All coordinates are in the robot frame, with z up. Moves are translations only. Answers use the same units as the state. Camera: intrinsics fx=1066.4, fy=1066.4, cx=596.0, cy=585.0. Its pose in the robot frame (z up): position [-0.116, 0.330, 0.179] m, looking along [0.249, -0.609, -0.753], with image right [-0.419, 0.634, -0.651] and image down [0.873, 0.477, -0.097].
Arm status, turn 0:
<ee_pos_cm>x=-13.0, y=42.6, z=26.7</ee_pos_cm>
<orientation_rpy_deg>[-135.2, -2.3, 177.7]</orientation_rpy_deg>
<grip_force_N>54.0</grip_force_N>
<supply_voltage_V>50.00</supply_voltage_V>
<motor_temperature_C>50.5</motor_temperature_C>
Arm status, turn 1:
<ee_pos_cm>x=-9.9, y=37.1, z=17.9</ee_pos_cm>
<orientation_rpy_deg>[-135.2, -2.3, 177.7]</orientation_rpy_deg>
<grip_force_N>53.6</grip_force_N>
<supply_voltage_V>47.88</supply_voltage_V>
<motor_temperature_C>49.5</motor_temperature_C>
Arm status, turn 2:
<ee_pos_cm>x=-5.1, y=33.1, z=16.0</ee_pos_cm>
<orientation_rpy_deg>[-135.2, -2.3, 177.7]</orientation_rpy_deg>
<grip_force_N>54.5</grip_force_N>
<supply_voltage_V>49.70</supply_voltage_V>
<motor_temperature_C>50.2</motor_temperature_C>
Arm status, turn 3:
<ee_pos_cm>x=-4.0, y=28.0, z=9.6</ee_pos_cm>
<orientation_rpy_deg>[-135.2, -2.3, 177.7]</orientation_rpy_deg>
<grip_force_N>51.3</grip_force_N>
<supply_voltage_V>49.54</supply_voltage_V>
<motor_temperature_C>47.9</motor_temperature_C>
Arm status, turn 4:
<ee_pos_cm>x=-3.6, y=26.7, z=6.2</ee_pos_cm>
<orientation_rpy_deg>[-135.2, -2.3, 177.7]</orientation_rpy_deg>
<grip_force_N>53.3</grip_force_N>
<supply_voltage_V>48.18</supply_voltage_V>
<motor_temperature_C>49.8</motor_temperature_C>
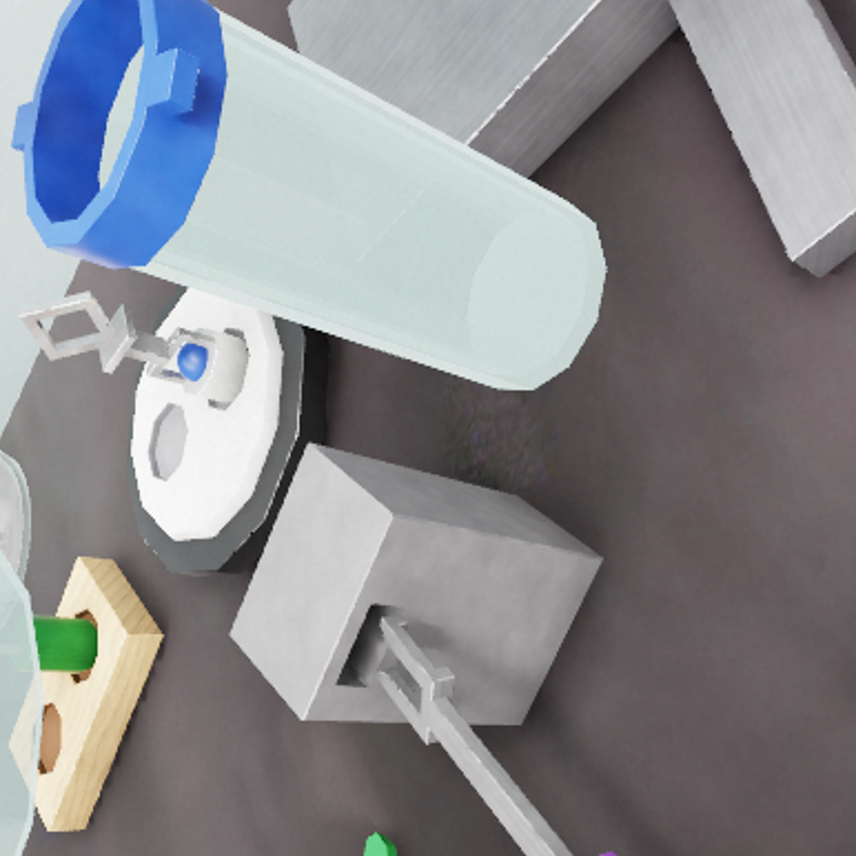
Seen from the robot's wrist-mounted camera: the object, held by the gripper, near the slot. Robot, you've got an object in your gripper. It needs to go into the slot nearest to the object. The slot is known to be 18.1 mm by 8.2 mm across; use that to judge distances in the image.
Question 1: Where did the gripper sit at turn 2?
x=-5.1, y=33.1, z=16.0

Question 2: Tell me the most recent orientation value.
[-135.2, -2.3, 177.7]

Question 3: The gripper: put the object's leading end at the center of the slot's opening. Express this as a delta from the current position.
x=0.2, y=-0.3, z=0.1
